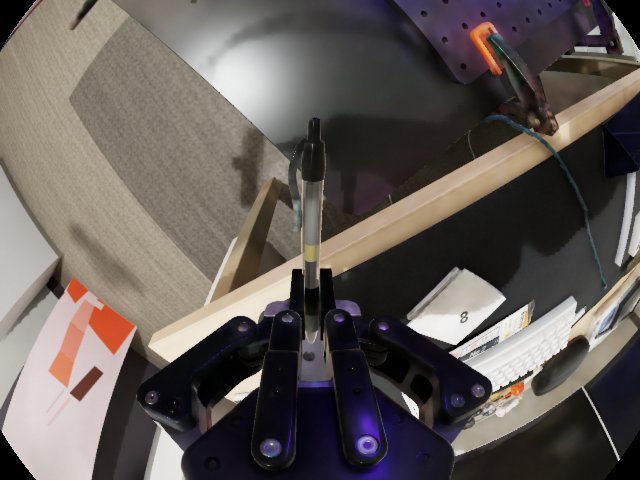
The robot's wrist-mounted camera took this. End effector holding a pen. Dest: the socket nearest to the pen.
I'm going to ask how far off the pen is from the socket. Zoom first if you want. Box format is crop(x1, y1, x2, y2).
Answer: crop(250, 300, 350, 400)
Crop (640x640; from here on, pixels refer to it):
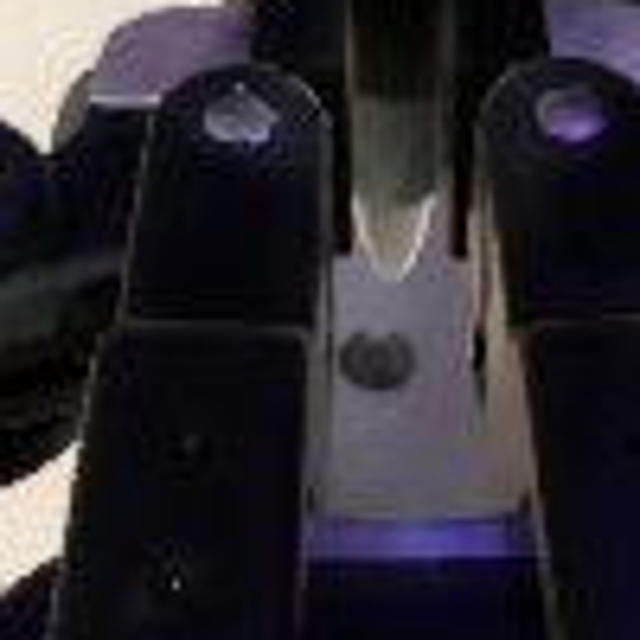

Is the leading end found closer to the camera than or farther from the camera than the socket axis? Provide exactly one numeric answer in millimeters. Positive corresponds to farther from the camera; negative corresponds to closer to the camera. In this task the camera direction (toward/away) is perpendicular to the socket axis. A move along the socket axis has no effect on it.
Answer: -2.1

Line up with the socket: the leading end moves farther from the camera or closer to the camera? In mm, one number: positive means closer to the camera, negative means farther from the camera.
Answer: -2.1
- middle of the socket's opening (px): (377, 359)
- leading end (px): (391, 267)
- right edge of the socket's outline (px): (417, 358)
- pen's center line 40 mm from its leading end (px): (393, 16)
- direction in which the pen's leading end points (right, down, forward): [-0.03, 0.86, 0.51]
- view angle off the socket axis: 33°
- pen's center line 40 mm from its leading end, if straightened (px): (386, 17)
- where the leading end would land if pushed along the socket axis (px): (394, 372)
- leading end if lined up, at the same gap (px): (373, 253)
